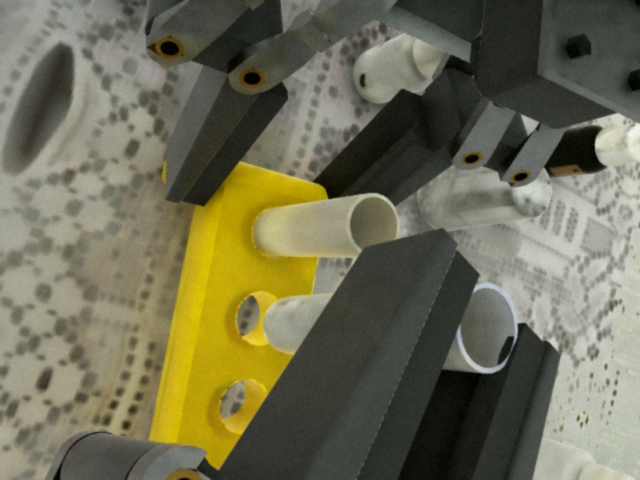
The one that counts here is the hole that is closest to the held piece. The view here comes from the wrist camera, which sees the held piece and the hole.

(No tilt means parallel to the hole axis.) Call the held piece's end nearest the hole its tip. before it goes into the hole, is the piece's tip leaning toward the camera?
yes

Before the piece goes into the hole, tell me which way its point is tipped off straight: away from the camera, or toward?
Toward

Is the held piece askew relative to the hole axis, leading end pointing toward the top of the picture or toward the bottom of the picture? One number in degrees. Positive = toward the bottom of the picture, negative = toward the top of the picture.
6

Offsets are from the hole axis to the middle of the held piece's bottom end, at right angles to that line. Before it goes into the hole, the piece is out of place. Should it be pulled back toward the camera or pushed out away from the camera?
Pushed out
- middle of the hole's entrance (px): (260, 318)
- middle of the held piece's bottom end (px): (280, 324)
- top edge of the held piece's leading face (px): (284, 301)
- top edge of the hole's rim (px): (266, 293)
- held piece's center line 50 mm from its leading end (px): (397, 326)
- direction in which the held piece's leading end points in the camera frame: [-0.56, 0.10, 0.82]
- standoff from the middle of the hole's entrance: 20.2 mm
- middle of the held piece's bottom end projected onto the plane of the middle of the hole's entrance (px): (250, 318)
